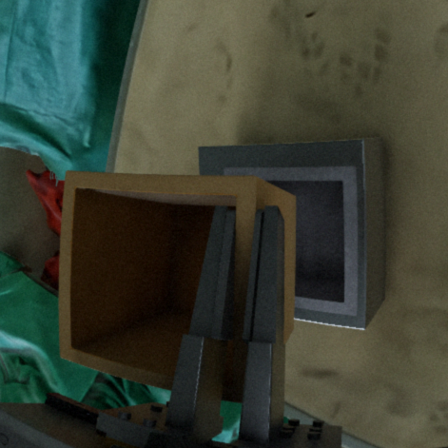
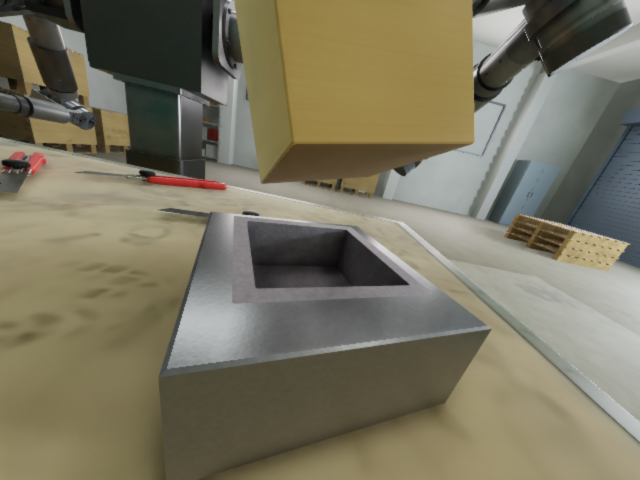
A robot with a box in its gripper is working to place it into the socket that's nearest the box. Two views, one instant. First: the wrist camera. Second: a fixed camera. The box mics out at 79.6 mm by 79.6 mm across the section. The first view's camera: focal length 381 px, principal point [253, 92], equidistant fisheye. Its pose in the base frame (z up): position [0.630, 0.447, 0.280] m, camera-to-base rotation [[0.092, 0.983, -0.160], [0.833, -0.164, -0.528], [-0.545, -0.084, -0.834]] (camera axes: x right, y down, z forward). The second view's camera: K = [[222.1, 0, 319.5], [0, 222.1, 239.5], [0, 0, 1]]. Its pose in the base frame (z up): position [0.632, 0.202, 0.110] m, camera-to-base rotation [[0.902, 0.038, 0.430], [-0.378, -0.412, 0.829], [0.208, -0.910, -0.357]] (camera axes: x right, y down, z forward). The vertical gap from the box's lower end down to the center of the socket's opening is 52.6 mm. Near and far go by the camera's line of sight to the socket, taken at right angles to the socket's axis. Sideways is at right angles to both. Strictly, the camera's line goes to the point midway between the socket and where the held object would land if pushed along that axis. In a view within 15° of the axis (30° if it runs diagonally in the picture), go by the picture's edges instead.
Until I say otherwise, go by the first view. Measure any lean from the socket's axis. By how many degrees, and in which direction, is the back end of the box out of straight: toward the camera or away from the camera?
23°, toward the camera
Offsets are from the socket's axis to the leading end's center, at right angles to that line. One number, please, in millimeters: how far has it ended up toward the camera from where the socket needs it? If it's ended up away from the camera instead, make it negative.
-10.2 mm
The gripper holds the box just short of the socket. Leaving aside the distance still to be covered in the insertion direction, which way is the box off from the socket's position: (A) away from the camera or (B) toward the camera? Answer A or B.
A
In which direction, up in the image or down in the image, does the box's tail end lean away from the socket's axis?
up
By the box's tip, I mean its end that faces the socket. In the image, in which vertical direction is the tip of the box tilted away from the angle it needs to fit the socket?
Down
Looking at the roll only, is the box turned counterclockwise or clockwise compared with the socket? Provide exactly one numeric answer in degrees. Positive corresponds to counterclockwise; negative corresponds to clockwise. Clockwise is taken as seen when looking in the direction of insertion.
1
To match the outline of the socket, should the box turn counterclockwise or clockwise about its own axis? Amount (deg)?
clockwise, 1°
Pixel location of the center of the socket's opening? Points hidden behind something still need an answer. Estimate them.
[286, 240]
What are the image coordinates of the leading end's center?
[228, 261]
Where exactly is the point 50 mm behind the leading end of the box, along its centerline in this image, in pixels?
[195, 270]
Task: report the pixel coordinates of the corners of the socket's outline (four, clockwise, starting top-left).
[234, 179], [342, 180], [344, 302], [239, 286]
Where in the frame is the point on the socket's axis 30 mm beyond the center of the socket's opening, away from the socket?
[263, 251]
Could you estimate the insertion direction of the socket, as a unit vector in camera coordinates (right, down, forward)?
[0.54, 0.08, 0.83]
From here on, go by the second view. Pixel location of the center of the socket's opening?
[317, 248]
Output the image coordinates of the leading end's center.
[346, 167]
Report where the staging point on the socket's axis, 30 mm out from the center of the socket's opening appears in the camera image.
[327, 203]
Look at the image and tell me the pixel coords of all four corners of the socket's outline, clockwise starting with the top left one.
[246, 220], [346, 229], [410, 285], [255, 288]
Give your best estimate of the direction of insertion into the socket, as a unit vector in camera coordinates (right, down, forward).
[-0.21, 0.91, 0.36]
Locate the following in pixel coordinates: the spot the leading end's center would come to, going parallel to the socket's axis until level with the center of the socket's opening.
[325, 256]
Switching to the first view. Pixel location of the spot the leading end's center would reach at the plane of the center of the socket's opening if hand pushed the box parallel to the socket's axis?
[273, 240]
